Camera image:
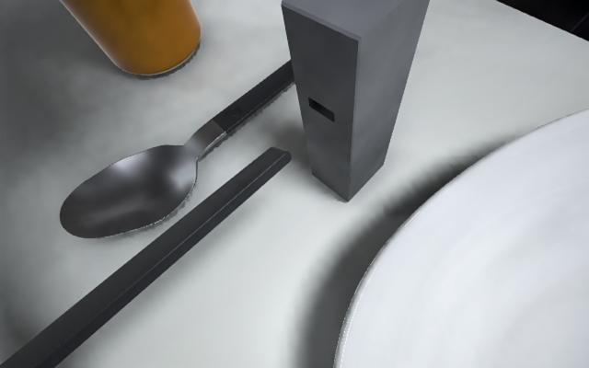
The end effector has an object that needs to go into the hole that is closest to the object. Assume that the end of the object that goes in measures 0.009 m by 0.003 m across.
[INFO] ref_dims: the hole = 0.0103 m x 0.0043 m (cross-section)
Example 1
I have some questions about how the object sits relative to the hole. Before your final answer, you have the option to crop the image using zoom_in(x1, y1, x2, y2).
zoom_in(210, 60, 400, 250)
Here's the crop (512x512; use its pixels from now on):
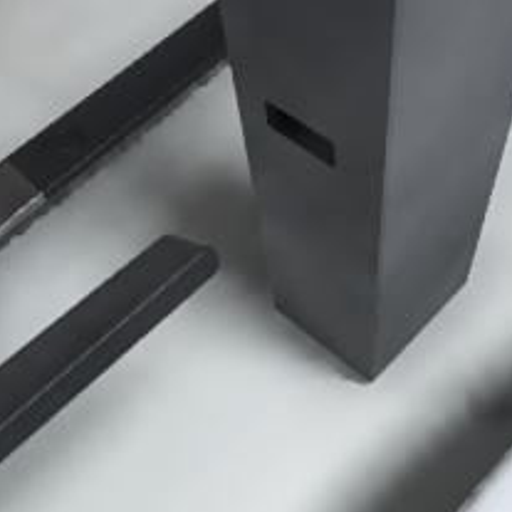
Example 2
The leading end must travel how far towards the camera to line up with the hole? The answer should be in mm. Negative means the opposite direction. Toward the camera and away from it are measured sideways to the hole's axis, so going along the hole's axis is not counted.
-5.1
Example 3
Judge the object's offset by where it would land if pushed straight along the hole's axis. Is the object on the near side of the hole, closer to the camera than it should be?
Yes
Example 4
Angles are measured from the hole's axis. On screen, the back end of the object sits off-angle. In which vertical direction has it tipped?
Up
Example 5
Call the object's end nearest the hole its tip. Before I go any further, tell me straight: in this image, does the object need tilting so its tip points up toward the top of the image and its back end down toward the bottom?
Yes
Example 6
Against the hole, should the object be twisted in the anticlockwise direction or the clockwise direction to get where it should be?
clockwise
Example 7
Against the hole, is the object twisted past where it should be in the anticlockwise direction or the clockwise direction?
anticlockwise
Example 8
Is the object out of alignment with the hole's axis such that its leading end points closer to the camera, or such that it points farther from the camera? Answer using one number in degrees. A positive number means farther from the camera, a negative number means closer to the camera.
2
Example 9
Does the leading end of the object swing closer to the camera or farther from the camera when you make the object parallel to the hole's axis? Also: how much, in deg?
closer, 2°
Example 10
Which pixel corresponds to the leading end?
(199, 244)
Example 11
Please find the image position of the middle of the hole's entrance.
(299, 134)
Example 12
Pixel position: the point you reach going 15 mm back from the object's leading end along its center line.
(81, 342)
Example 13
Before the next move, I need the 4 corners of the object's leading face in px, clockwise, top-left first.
(171, 226), (215, 240), (229, 264), (185, 248)
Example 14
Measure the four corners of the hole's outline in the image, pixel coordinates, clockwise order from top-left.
(263, 98), (334, 143), (335, 169), (267, 125)
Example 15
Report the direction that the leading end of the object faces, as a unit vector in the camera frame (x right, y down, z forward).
[0.72, -0.64, 0.27]
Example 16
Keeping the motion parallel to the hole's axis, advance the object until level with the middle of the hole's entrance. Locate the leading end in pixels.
(324, 128)
